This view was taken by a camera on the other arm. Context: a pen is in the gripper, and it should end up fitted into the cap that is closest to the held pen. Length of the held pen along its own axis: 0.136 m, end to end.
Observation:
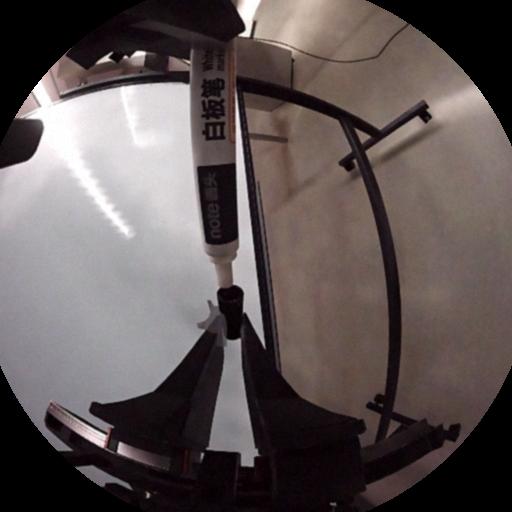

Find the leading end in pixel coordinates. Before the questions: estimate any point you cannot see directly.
(227, 295)

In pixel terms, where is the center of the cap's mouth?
(230, 292)

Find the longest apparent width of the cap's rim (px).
22 px

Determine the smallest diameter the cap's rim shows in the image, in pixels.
15 px

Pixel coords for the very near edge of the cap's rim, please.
(230, 300)

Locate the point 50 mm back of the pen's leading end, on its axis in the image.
(216, 191)

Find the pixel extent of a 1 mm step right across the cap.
1.9

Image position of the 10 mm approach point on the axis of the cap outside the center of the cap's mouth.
(229, 277)

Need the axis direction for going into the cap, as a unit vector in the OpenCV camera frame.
[-0.05, 0.85, 0.52]

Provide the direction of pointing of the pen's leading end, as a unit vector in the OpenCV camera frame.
[0.00, 0.85, 0.53]

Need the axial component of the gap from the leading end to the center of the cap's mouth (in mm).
3.3 mm

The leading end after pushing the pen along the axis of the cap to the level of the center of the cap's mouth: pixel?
(227, 299)

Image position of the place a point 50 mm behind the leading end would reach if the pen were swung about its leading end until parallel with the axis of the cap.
(224, 190)

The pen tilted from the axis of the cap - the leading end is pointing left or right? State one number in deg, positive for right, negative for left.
3

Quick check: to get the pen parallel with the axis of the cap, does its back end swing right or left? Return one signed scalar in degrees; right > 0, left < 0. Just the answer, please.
3

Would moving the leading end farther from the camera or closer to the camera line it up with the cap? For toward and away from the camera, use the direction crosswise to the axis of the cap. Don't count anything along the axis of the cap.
farther

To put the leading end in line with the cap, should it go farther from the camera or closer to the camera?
farther
